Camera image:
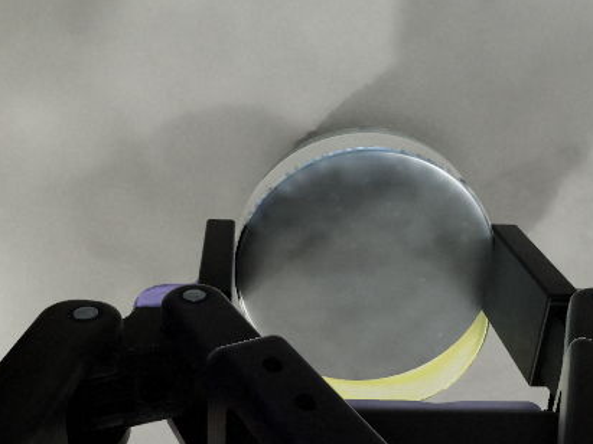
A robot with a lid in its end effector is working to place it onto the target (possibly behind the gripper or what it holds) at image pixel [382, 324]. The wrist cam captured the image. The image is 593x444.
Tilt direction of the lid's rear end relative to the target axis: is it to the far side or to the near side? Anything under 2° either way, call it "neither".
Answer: neither
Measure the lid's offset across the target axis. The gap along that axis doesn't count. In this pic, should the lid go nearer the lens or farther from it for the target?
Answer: Farther
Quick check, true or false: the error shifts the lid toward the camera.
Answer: True
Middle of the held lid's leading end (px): (358, 252)
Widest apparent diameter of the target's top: 217 px
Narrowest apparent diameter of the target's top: 183 px
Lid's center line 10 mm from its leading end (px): (363, 269)
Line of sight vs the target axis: 32.5°
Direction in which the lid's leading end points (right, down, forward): [0.00, -0.40, 0.91]
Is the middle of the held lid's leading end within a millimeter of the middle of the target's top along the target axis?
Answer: Yes
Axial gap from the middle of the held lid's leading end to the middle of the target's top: 0.7 mm
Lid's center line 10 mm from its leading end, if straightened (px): (362, 269)
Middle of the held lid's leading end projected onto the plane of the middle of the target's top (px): (357, 251)
